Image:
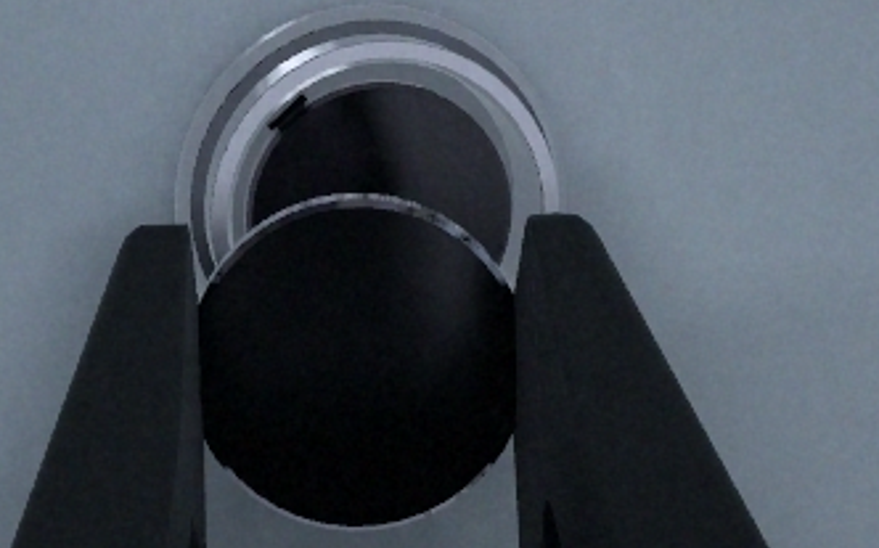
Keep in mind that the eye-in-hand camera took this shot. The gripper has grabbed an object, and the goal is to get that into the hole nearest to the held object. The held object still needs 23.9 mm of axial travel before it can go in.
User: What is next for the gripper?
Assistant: Swing the object's tail end 6 degrees right, pivoting on its leading end. Move the object 5.9 mm right and 3.8 mm up in the image. Then slide it straight in.
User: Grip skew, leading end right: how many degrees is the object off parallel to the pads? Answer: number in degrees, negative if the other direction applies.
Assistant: 0
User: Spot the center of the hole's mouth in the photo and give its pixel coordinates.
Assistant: (387, 217)
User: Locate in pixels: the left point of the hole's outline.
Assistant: (230, 221)
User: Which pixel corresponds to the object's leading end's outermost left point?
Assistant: (188, 355)
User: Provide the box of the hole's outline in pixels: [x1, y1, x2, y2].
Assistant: [232, 64, 537, 368]
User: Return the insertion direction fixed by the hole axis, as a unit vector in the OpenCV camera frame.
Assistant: [-0.13, -0.17, 0.98]
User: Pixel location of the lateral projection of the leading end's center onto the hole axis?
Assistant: (454, 290)
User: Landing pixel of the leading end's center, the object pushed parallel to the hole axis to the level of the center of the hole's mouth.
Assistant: (305, 271)
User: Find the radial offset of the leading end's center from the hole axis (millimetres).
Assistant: 7.0
